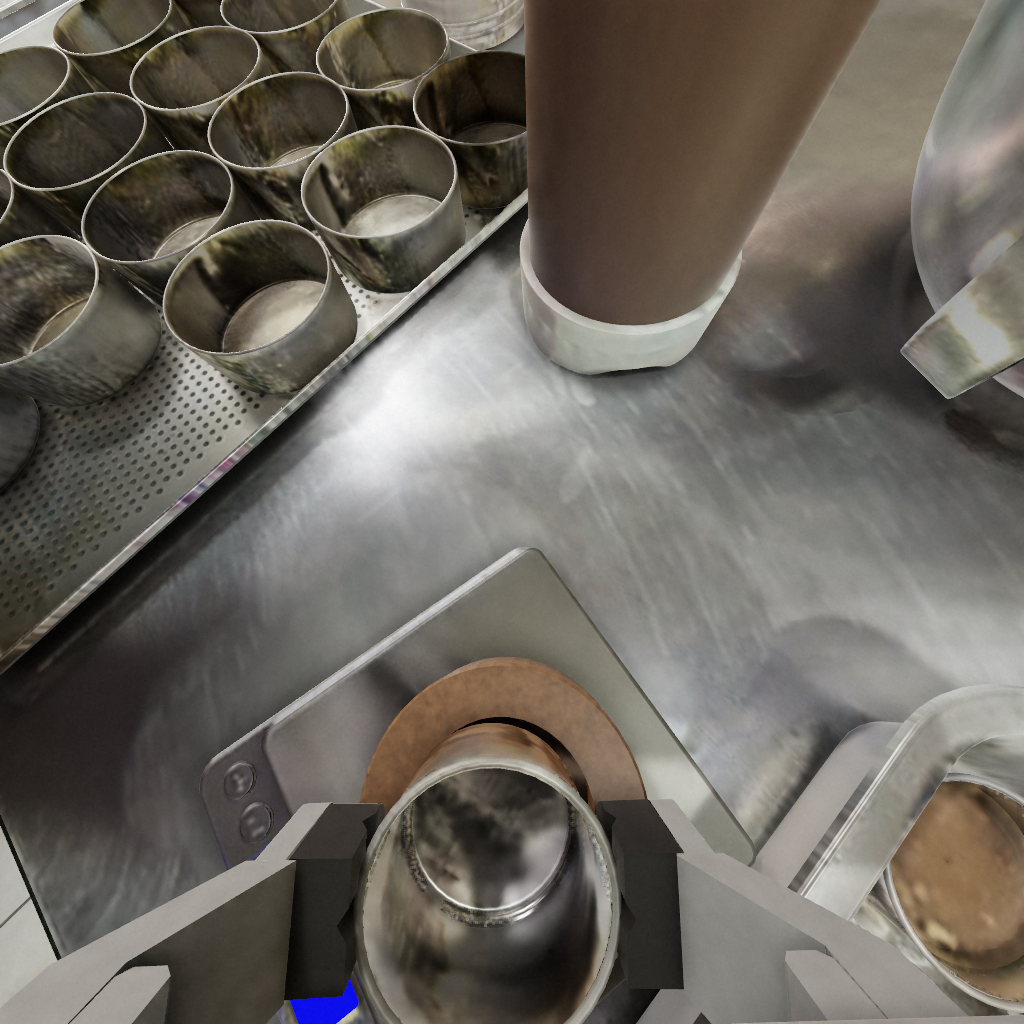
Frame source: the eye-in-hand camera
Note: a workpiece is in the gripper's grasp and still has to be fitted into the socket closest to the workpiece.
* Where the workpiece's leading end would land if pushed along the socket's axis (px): (492, 808)
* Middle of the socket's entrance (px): (501, 821)
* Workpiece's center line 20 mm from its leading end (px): (489, 888)
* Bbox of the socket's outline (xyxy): [408, 717, 596, 942]
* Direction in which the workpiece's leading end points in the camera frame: [-0.04, 0.18, 0.98]
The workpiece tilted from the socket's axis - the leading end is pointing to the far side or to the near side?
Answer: Near side
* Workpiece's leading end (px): (490, 815)
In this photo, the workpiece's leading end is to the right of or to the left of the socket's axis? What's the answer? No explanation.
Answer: Left
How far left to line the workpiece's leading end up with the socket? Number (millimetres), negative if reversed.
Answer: -2.5
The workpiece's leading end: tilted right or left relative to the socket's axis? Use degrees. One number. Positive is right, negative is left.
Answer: -7
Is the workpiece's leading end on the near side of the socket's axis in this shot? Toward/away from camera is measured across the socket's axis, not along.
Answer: Yes
